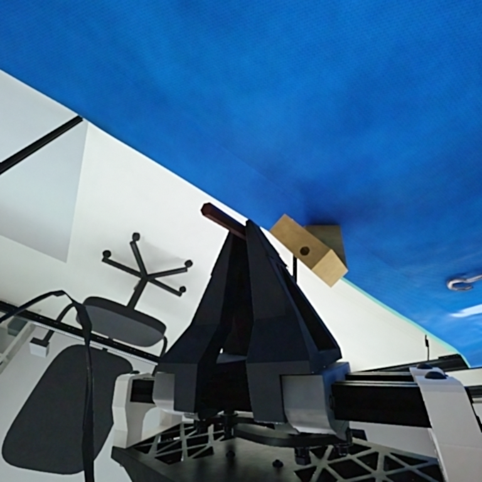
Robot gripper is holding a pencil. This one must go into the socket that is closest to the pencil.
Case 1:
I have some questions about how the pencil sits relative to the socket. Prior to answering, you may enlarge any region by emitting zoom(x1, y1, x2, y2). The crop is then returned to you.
zoom(230, 210, 330, 310)
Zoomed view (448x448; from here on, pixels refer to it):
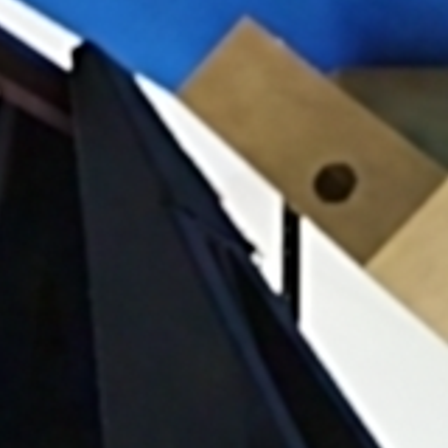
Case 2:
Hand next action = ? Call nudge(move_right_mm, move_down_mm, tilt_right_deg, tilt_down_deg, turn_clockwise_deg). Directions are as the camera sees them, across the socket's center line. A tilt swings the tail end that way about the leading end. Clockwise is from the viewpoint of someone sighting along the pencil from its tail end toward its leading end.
nudge(15.6, -3.8, -3, -7, 0)
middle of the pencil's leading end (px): (223, 198)
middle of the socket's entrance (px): (334, 183)
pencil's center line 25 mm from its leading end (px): (163, 161)
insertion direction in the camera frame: [0.55, 0.38, 0.75]
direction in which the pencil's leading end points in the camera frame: [0.50, 0.27, 0.82]
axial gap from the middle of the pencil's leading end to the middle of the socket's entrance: 12 mm
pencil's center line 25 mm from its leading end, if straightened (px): (154, 143)
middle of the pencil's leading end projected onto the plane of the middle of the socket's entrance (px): (253, 222)
